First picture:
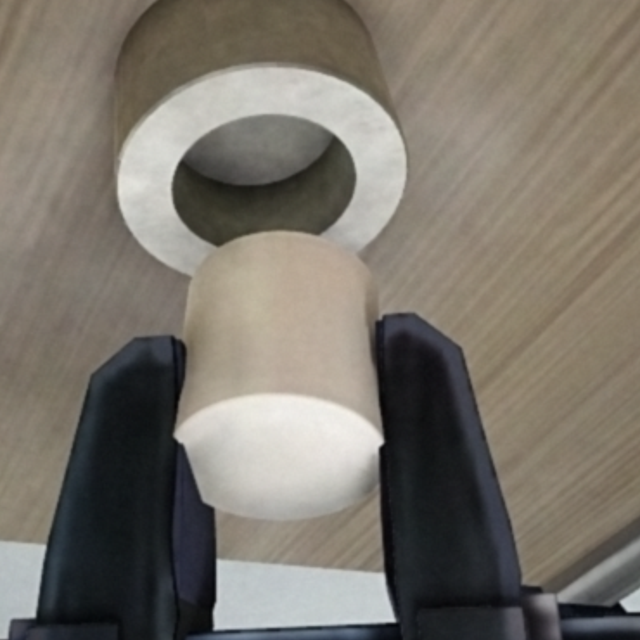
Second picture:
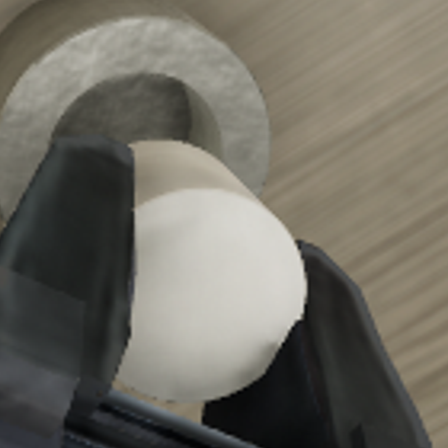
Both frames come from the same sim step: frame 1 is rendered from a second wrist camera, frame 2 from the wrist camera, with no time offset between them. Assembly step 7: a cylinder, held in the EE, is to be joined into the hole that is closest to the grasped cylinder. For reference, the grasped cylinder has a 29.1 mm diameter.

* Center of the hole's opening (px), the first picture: (265, 188)
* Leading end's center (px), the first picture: (283, 299)
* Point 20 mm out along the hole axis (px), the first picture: (279, 277)
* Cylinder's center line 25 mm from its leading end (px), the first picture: (279, 433)
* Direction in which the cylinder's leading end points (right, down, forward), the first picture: [0.00, -0.70, 0.71]
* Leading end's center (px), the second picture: (154, 233)
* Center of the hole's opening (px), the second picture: (135, 161)
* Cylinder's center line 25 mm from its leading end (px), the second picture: (188, 287)
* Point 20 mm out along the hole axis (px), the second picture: (169, 205)
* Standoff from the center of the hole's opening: 20.3 mm
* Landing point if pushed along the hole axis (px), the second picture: (122, 186)
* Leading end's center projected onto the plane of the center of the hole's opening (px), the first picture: (268, 209)
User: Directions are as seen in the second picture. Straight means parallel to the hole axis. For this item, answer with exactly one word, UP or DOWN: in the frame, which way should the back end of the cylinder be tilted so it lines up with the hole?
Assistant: DOWN
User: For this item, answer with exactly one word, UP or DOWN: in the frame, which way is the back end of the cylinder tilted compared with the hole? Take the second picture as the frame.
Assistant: UP
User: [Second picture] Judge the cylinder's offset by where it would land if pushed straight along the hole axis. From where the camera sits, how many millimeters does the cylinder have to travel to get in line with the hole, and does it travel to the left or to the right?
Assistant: 2.2 mm, to the right
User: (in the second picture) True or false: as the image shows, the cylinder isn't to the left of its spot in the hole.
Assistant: False
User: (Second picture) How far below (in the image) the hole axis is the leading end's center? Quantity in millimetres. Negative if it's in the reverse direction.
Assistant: 4.3
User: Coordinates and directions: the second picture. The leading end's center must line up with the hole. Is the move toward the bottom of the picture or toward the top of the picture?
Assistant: Up
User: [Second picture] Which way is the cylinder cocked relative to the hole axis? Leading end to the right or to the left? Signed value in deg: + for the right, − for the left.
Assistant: 6
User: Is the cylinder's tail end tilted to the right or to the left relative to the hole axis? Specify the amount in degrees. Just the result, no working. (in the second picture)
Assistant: Left, 6 degrees
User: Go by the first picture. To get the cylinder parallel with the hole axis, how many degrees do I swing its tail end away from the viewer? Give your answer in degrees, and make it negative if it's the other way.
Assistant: 3
